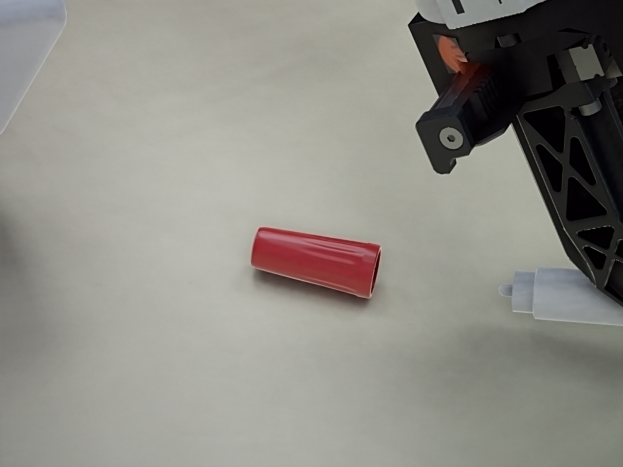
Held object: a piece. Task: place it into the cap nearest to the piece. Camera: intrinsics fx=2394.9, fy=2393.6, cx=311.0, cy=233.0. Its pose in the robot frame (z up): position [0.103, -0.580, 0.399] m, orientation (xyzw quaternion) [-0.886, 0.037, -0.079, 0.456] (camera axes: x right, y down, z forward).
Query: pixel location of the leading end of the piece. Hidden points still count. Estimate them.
(498,289)

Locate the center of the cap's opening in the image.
(375,272)

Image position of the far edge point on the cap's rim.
(377,272)

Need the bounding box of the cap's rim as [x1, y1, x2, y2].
[370, 249, 380, 294]

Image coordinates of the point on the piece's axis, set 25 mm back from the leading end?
(588,296)

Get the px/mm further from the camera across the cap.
0.3

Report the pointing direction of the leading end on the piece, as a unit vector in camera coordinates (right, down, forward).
[-0.97, -0.07, 0.22]

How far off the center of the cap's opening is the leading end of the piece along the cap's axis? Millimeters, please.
34.8 mm

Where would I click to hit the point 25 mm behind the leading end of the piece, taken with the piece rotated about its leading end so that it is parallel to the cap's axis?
(587,308)

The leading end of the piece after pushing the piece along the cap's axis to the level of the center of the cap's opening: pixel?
(376,263)

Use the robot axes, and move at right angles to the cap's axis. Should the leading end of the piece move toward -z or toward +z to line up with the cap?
-z

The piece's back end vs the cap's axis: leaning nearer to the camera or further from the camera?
nearer

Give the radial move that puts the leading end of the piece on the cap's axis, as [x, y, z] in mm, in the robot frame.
[0.2, 0.6, -3.3]

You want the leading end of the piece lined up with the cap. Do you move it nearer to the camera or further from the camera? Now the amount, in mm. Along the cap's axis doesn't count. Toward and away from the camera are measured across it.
Can't tell exactly from this view: somewhere between 7.0 mm nearer and 8.0 mm further. I'd look again from closer, or from another side.

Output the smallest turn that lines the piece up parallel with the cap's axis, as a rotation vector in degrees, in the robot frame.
[3, 9, 1]

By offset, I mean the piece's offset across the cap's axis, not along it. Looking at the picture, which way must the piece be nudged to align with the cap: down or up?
Down

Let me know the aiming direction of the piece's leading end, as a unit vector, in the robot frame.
[-0.92, 0.35, -0.17]

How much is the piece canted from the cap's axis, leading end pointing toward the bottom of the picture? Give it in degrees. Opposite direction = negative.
7.5
